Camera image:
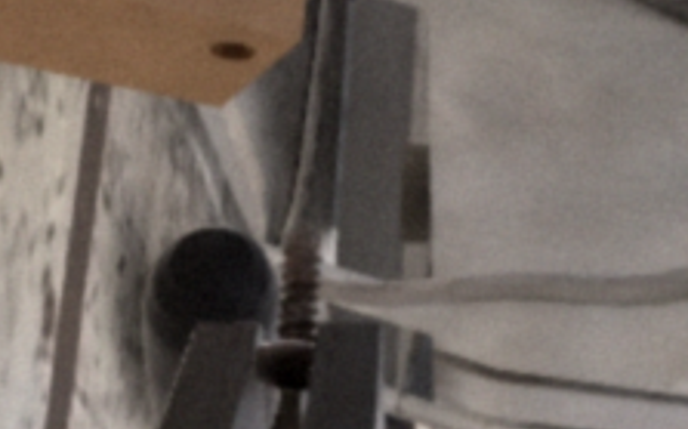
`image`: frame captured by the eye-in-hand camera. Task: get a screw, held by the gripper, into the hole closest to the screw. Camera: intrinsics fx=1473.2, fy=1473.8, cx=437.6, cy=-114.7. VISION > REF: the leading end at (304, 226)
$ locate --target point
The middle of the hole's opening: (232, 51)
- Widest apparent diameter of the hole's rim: 47 px
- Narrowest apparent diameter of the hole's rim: 17 px
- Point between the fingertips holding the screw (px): (293, 411)
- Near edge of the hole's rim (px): (232, 42)
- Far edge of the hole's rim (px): (232, 60)
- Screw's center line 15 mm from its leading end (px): (293, 365)
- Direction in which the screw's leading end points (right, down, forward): [0.02, -0.80, 0.60]
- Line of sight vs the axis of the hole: 68°
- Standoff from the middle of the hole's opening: 18.8 mm
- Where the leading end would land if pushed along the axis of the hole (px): (318, 63)
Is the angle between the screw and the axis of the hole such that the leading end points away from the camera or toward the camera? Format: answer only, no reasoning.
Away
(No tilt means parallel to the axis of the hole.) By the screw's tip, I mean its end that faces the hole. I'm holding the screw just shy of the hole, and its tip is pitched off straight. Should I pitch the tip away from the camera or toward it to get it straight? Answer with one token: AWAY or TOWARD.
TOWARD
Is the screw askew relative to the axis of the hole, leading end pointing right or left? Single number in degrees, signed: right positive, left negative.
0
